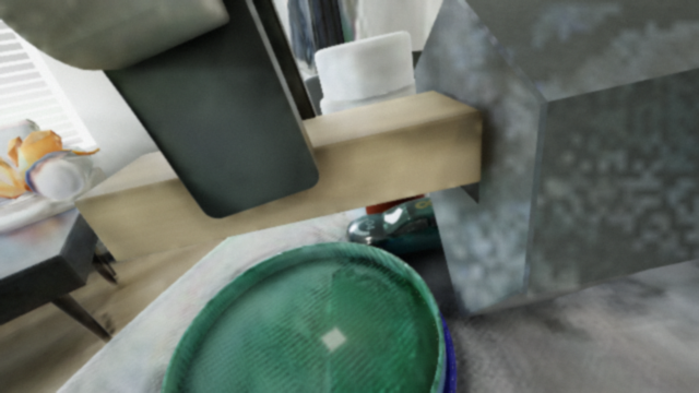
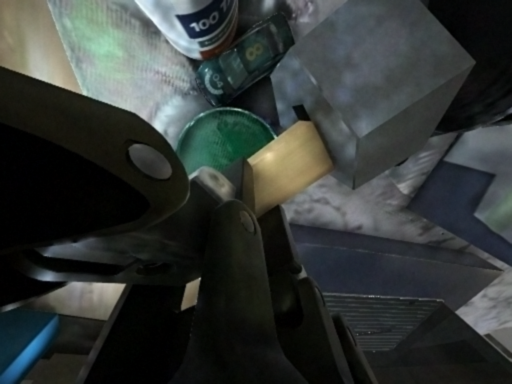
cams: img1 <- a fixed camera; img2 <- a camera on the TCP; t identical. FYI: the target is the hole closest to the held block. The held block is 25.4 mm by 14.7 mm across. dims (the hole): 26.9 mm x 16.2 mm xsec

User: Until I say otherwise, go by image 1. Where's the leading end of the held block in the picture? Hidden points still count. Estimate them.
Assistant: (455, 130)

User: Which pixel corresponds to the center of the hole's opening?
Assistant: (454, 153)

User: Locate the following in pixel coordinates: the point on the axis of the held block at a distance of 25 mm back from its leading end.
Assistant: (349, 154)

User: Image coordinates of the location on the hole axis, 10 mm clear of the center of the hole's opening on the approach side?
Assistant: (416, 161)

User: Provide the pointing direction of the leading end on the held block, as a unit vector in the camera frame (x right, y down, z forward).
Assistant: [0.98, -0.22, 0.00]

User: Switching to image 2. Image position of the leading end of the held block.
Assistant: (317, 144)

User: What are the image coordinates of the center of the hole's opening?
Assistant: (309, 130)

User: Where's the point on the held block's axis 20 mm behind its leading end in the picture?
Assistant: (282, 168)

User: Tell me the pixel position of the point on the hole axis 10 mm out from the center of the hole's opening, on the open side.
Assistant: (292, 142)

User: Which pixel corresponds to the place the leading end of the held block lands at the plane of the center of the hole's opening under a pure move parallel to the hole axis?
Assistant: (320, 141)

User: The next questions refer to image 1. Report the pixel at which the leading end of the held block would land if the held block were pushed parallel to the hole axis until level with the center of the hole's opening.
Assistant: (462, 129)

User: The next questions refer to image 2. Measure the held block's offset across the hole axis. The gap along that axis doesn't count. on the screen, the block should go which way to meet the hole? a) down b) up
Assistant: b

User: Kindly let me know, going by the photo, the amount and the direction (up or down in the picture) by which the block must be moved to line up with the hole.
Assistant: Up, 7.8 mm

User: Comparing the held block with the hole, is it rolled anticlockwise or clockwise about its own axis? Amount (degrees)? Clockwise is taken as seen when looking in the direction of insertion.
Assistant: 1.2 degrees clockwise

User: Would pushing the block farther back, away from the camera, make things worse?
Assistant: No

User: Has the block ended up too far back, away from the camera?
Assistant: No

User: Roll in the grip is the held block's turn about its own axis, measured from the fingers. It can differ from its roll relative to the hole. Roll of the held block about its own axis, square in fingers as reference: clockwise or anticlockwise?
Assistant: Anticlockwise
